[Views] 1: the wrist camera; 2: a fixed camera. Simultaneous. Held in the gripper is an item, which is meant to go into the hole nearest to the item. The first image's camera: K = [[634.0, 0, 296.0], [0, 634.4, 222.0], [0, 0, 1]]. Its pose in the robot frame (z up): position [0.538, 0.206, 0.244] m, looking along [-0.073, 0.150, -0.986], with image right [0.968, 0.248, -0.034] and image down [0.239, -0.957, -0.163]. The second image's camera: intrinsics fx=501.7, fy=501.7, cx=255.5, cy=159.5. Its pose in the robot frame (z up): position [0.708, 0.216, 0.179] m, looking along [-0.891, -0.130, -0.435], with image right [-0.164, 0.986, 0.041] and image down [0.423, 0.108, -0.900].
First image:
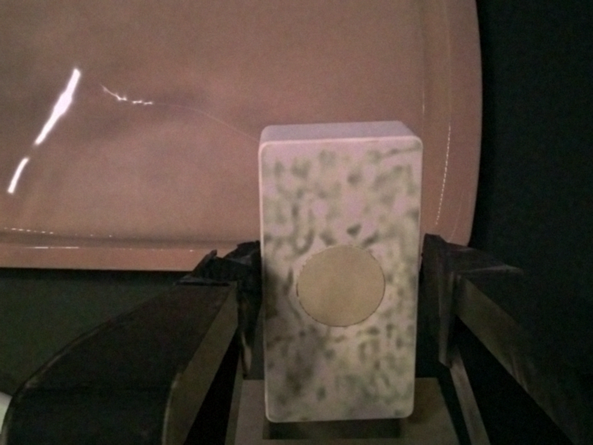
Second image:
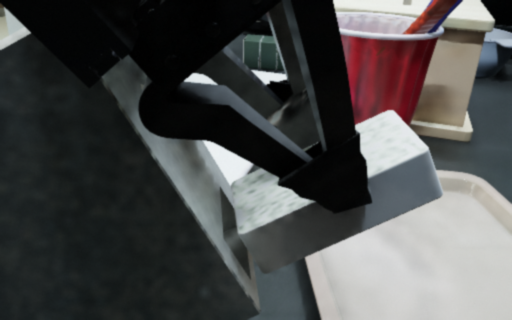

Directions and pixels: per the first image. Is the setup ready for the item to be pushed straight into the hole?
Yes. It's lined up and straight, so slide it straight in.
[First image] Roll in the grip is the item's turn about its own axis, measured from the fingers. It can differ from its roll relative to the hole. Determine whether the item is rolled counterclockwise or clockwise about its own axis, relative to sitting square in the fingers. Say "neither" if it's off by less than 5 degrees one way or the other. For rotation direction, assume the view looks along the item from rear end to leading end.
neither
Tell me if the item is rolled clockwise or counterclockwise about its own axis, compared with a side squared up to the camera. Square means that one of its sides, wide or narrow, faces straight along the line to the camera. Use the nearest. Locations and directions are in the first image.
Counterclockwise
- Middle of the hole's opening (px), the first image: (335, 412)
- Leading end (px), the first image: (336, 397)
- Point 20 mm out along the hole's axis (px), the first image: (334, 346)
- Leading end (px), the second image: (245, 226)
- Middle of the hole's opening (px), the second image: (234, 230)
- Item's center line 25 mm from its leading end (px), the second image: (304, 199)
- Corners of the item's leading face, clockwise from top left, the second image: (229, 182), (251, 219), (262, 276), (237, 236)
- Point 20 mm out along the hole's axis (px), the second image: (281, 208)
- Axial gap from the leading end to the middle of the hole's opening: 4.5 mm
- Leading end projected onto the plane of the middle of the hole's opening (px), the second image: (235, 231)
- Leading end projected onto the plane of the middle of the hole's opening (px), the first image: (336, 411)
